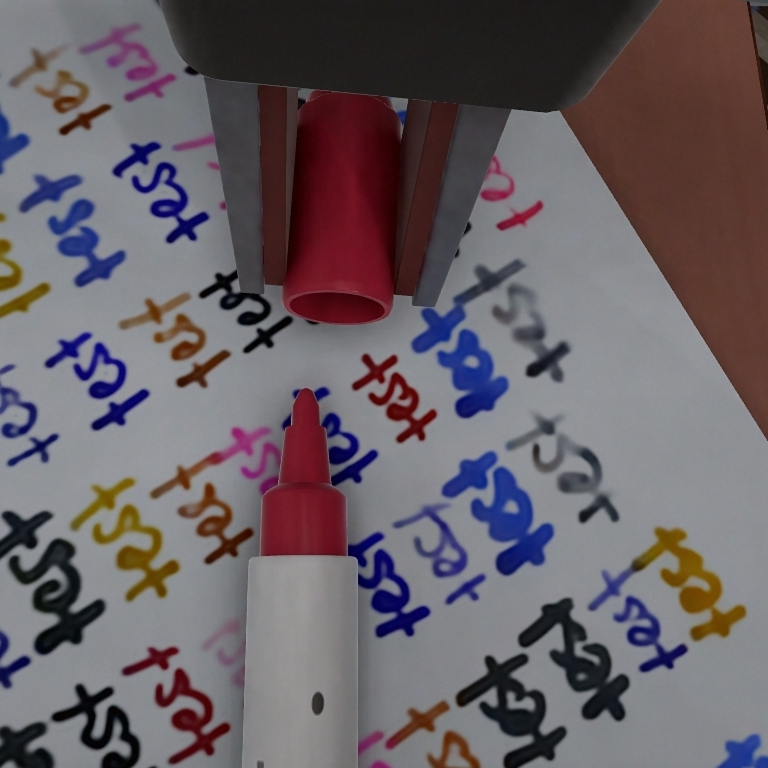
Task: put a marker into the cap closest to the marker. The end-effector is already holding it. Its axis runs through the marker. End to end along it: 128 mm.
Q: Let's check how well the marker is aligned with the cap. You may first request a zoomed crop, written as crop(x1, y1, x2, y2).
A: crop(150, 150, 530, 530)
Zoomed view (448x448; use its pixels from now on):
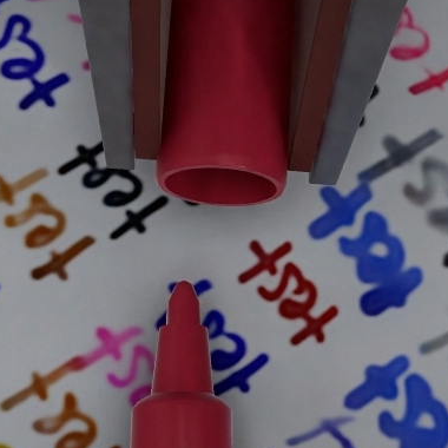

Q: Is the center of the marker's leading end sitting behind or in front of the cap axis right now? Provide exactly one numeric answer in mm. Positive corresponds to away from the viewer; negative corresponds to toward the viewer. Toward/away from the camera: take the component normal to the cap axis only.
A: 14

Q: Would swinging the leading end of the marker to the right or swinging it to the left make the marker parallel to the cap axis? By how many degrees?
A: right, 3.0°

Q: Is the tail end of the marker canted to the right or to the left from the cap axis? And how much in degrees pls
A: right, 3.0°

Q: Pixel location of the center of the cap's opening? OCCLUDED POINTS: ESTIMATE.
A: [220, 187]

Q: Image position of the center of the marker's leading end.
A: [184, 279]

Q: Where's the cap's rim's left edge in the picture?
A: [164, 182]

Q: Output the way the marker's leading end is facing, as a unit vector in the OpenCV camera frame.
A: [-0.01, -0.97, 0.24]

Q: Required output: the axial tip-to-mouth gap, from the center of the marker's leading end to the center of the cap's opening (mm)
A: 9 mm

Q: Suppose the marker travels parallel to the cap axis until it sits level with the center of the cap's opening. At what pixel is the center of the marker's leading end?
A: [188, 217]

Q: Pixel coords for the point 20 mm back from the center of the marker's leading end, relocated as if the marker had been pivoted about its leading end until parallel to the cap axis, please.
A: [173, 427]

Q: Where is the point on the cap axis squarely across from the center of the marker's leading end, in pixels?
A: [216, 254]

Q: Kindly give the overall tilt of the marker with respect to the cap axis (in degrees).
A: 3.1°
